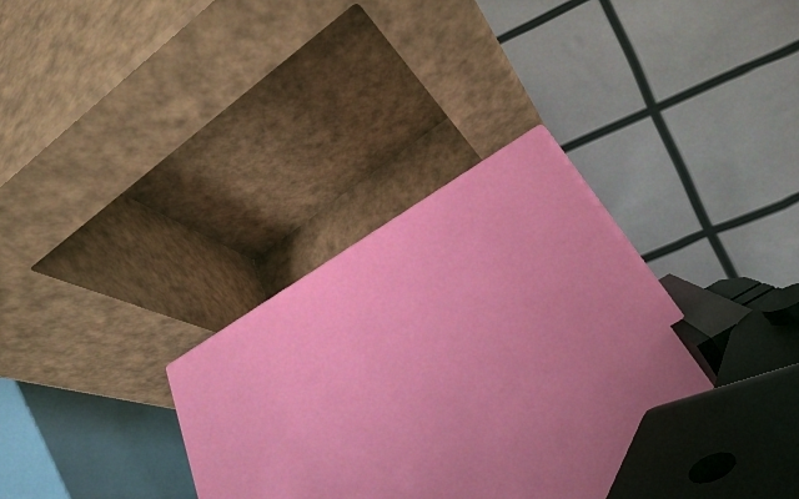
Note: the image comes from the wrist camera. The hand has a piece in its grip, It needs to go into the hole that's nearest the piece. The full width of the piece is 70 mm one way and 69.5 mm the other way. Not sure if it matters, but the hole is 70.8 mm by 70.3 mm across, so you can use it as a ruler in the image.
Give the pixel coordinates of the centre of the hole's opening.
[310, 229]
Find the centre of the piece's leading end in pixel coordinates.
[422, 308]
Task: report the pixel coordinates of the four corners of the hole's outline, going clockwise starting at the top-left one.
[28, 269], [357, 1], [513, 200], [284, 355]
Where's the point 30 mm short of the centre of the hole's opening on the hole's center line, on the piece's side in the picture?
[360, 355]
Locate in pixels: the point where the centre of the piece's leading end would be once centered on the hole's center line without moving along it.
[345, 316]
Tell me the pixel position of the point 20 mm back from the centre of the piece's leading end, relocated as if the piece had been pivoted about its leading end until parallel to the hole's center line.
[465, 397]
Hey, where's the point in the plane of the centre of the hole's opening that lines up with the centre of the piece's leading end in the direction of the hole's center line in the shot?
[383, 227]
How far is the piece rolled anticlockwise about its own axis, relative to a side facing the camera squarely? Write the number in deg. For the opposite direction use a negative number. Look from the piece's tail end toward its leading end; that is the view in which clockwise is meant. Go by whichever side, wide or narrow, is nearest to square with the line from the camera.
12.2
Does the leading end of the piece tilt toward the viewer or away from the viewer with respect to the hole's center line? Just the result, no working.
toward
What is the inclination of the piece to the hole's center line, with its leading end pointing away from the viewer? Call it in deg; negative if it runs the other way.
-3.5
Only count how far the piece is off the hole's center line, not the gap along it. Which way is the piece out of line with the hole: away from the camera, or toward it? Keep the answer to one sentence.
It is out of line away from the camera.
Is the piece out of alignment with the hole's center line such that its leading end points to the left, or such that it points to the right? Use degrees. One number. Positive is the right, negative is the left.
-0.9
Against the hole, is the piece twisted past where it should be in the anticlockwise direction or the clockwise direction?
clockwise
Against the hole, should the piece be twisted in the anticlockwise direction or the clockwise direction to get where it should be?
anticlockwise
